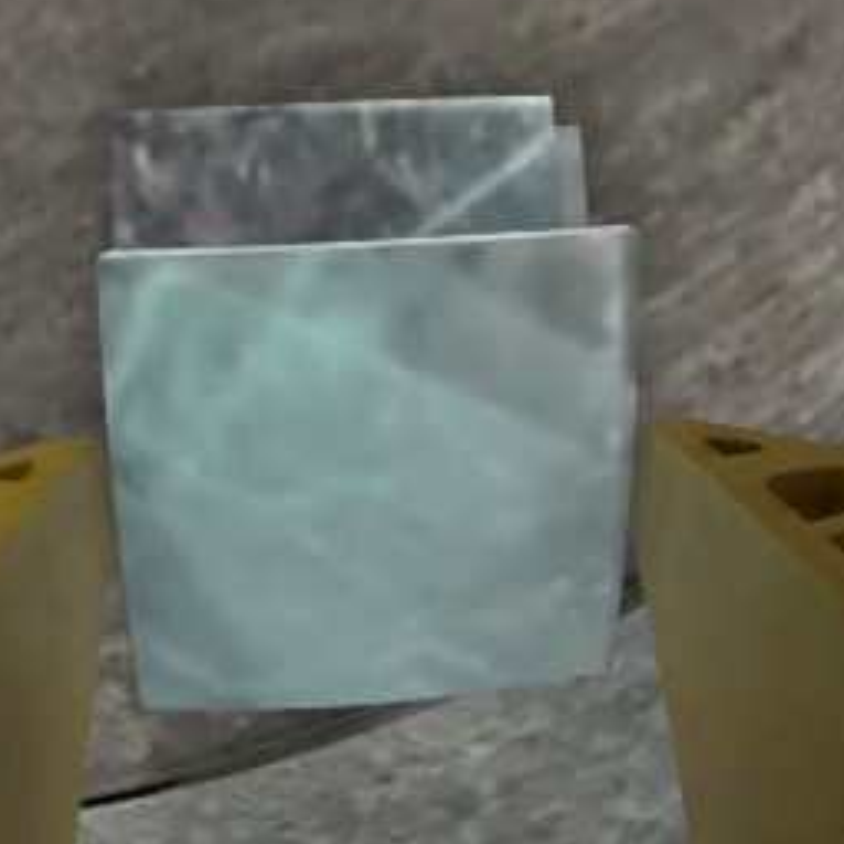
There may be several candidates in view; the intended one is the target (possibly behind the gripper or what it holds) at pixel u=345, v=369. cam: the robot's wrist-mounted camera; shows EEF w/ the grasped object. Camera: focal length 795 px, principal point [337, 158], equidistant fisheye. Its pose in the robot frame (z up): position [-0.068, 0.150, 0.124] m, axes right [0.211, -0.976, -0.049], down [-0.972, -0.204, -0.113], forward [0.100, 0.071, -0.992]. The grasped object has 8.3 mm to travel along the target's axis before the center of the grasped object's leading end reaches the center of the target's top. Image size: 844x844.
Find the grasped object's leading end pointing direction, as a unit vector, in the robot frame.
[0.11, 0.05, -0.99]
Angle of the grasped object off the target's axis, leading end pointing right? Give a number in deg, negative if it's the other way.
-2
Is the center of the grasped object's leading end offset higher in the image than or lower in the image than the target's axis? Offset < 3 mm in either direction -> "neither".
Lower
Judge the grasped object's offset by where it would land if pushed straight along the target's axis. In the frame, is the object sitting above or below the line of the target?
Below
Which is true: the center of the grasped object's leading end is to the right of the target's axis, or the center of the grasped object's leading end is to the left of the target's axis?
Right
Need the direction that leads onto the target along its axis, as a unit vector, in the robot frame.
[0.00, 0.00, -1.00]
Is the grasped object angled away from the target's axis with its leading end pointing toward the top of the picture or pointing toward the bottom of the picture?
Up
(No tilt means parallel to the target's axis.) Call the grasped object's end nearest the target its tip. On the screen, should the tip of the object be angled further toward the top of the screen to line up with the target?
No
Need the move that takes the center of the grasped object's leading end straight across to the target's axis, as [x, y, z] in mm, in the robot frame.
[13.9, 6.7, 0.0]
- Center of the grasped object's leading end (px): [371, 491]
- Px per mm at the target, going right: 7.3
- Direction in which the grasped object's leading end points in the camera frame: [0.02, 0.00, 1.00]
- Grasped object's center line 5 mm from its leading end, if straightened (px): [371, 503]
